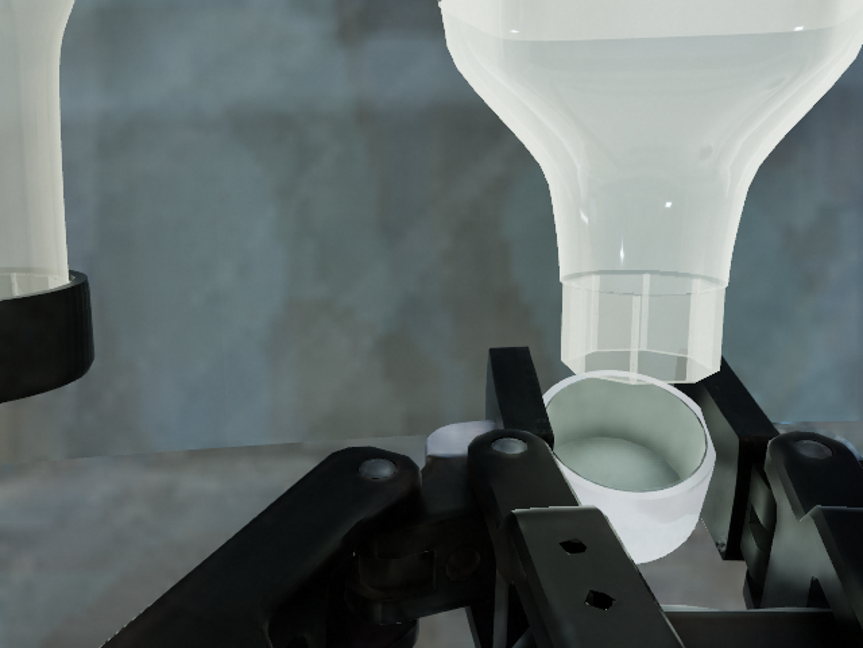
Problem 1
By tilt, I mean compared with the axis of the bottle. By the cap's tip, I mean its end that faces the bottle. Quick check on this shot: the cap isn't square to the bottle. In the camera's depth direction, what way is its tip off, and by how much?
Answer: Toward the camera, 26.0°

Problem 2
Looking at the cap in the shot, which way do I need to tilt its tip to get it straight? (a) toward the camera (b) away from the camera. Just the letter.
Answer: b

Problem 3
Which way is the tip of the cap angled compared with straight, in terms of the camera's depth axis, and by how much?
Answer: Toward the camera, 26.0°

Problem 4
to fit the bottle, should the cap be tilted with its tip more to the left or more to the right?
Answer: left

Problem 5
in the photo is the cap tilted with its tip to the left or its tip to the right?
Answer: right

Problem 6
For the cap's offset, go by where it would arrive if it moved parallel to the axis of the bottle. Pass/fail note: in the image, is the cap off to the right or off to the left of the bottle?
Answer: Off to the left

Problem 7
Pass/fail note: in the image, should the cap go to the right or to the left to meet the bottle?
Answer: To the right
